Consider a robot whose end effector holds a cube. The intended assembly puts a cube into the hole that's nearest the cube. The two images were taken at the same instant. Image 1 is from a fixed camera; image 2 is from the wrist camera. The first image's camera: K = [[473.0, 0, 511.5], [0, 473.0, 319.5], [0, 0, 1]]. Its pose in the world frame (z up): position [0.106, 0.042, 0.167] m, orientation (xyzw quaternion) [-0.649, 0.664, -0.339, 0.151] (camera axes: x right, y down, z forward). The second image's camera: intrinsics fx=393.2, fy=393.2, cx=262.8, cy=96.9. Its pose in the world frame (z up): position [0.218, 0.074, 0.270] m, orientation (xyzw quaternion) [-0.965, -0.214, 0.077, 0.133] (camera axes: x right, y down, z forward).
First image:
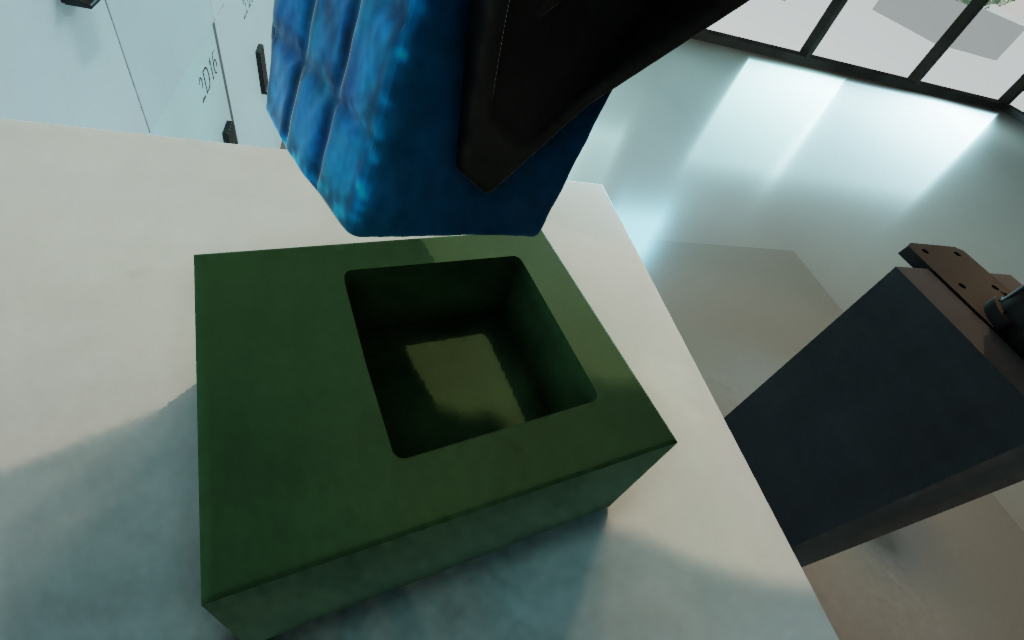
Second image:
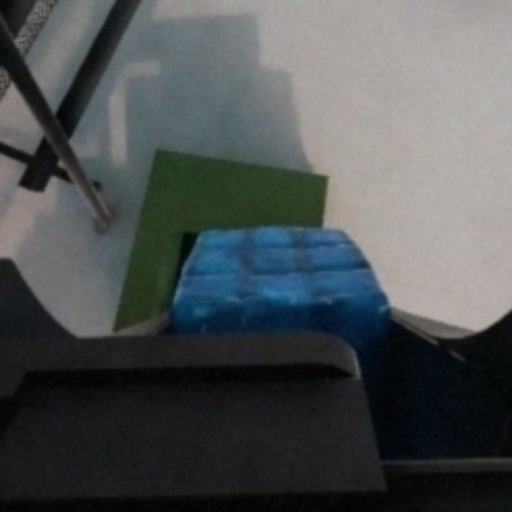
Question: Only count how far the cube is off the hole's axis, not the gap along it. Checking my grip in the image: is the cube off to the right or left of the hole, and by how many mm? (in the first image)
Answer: Left, 25.6 mm
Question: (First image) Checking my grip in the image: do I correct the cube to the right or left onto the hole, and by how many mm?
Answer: Right, 25.6 mm
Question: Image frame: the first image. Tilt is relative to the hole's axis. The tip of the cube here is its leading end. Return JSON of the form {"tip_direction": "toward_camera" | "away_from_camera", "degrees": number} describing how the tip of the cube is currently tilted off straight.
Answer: {"tip_direction": "toward_camera", "degrees": 13}
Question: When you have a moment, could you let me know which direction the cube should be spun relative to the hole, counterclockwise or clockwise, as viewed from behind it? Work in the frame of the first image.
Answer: Clockwise
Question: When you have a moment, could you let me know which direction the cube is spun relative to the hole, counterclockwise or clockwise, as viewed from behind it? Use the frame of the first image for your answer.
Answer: Counterclockwise
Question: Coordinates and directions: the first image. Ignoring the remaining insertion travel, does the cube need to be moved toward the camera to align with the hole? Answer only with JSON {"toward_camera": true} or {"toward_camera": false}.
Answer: {"toward_camera": true}
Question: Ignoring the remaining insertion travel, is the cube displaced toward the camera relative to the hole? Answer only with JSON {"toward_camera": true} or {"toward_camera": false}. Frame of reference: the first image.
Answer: {"toward_camera": false}
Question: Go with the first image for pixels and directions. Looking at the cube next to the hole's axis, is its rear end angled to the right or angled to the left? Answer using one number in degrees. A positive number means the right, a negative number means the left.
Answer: +10
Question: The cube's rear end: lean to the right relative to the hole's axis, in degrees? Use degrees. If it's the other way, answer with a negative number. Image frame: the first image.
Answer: +10
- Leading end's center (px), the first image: (405, 178)
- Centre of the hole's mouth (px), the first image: (468, 335)
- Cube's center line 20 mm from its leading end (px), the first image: (428, 106)
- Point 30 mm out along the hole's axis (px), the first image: (488, 265)
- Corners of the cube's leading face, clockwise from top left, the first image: (257, 107), (439, 144), (542, 243), (344, 236)
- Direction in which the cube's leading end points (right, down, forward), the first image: [-0.40, 0.75, 0.52]
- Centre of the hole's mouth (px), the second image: (217, 304)
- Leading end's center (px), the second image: (275, 298)
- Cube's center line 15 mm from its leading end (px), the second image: (276, 317)
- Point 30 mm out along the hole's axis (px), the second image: (203, 319)
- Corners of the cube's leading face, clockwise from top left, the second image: (200, 229), (346, 224), (351, 367), (203, 372)
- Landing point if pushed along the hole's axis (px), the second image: (279, 283)
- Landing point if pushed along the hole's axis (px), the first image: (396, 275)
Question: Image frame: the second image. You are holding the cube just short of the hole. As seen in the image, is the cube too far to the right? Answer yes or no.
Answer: Yes
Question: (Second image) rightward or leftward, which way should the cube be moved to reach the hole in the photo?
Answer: leftward
